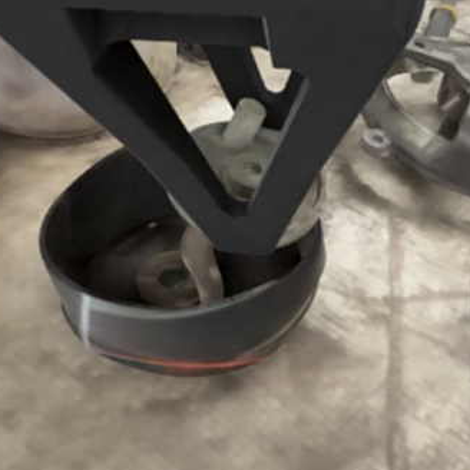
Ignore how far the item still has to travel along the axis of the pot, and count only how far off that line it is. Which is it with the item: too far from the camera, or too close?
Too far from the camera, 4.6 mm.

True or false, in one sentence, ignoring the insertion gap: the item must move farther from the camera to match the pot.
False, it must not move farther from the camera.

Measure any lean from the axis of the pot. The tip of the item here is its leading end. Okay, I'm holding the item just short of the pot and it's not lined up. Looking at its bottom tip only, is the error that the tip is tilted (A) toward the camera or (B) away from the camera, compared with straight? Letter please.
B

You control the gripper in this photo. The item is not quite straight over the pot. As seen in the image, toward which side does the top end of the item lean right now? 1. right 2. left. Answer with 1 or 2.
1

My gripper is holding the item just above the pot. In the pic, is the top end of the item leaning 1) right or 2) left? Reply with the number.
1

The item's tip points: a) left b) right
a

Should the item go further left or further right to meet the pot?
left

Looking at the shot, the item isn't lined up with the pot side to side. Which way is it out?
Right
